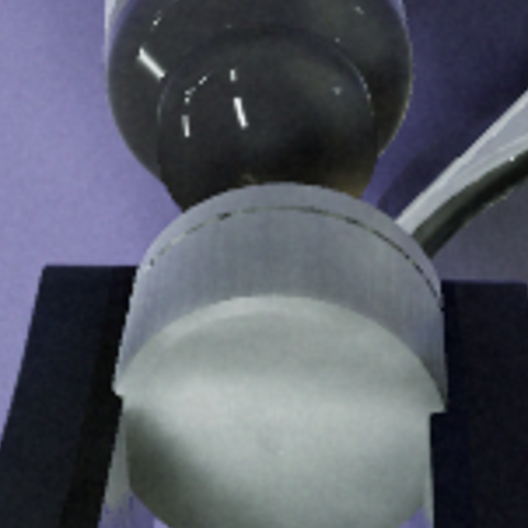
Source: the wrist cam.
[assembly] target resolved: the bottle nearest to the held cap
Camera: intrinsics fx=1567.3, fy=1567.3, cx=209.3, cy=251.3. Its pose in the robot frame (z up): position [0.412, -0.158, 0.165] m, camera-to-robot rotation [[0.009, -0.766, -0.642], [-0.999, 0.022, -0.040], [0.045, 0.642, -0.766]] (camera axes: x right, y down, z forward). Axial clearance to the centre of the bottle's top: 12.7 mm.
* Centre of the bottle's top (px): (268, 157)
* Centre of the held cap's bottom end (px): (286, 319)
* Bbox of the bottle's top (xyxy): [159, 64, 379, 241]
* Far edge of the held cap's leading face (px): (299, 444)
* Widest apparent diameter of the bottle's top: 222 px
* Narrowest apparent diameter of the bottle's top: 177 px
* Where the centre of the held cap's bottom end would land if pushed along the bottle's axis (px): (272, 205)
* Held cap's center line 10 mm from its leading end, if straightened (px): (299, 425)

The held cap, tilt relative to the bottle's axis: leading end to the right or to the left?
Right

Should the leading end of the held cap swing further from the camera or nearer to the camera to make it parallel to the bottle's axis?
Nearer

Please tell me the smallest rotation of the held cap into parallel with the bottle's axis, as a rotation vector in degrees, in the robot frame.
[7, -9, 0]

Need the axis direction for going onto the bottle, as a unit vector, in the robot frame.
[0.00, 0.00, -1.00]

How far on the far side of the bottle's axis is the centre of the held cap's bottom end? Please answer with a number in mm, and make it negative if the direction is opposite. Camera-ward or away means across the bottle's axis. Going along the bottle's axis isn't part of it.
+4.5

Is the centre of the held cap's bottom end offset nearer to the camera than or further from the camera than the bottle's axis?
Further

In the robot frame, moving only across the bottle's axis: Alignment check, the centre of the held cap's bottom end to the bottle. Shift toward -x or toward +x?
+x
